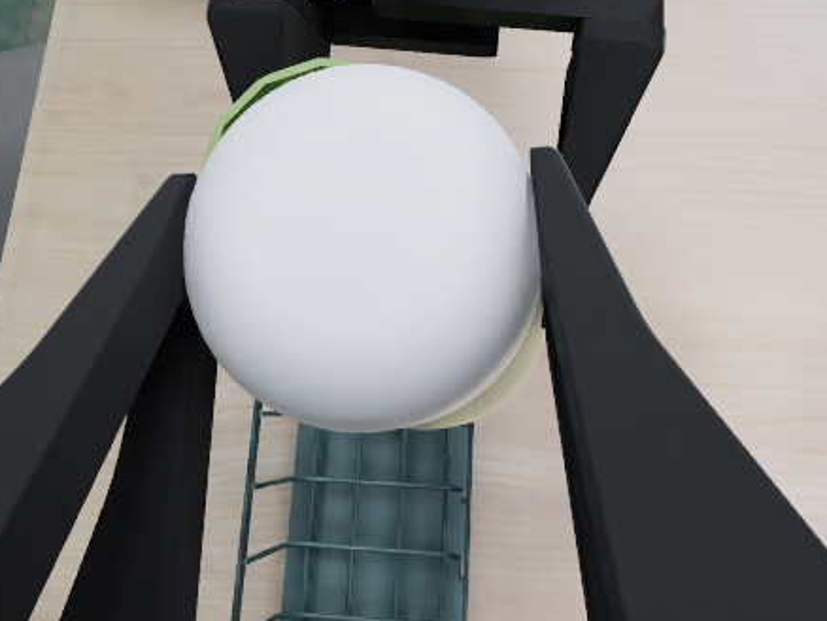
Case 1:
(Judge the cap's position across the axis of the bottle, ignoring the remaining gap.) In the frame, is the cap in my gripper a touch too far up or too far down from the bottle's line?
down
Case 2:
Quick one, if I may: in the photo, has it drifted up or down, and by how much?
Down, 12.9 mm
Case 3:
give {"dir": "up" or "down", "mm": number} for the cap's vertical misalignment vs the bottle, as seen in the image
{"dir": "down", "mm": 12.9}
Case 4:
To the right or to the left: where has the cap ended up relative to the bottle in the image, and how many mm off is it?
To the right, 10.3 mm
